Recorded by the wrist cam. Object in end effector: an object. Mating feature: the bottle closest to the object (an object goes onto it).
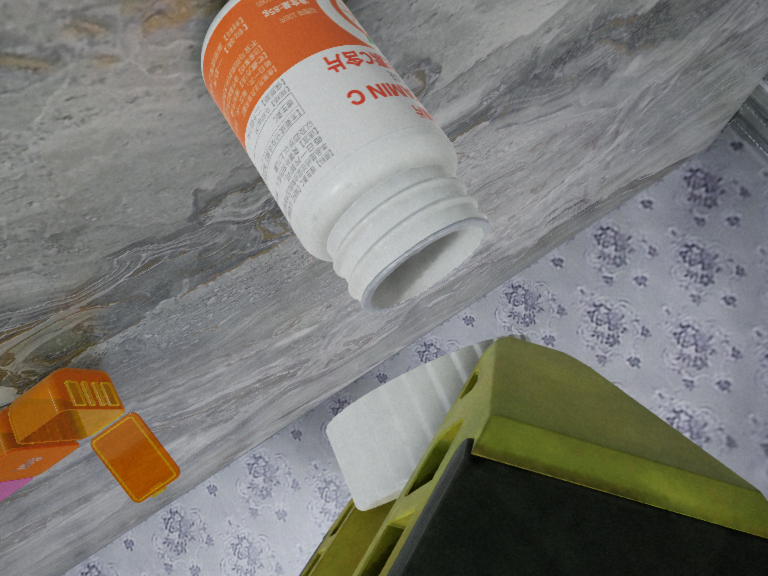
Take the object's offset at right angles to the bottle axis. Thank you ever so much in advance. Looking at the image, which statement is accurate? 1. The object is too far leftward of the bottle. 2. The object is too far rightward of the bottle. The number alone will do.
1
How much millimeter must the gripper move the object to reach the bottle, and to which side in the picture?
13 mm to the right
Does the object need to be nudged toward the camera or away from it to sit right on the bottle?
Away from it
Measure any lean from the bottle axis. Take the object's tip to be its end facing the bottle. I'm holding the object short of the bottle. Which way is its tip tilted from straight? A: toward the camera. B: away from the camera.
B
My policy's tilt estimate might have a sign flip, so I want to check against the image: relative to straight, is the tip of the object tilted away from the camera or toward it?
The tip is tilted away from the camera.
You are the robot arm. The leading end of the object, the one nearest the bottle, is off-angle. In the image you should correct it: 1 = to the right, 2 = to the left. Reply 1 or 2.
2
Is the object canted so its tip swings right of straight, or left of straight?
Right
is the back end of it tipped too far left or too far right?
left
